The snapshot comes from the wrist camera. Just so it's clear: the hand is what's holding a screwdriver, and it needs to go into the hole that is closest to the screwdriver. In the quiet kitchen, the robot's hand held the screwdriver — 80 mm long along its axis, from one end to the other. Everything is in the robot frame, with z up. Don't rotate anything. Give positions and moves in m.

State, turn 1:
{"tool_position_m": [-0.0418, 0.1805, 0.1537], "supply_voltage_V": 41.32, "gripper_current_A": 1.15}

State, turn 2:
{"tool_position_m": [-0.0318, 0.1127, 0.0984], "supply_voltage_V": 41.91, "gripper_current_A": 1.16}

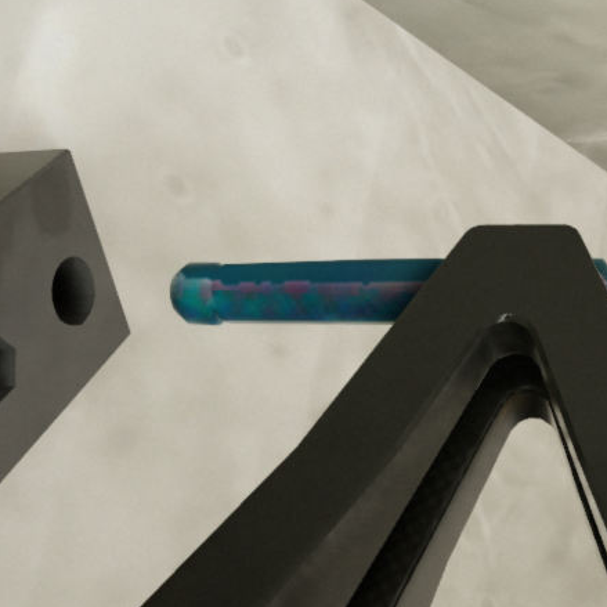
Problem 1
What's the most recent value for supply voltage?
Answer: 41.91 V
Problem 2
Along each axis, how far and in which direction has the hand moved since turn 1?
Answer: [0.0100, -0.0678, -0.0553]
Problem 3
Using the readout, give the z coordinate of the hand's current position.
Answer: 0.0984 m
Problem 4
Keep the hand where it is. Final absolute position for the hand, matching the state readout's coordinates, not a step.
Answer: [-0.0318, 0.1127, 0.0984]
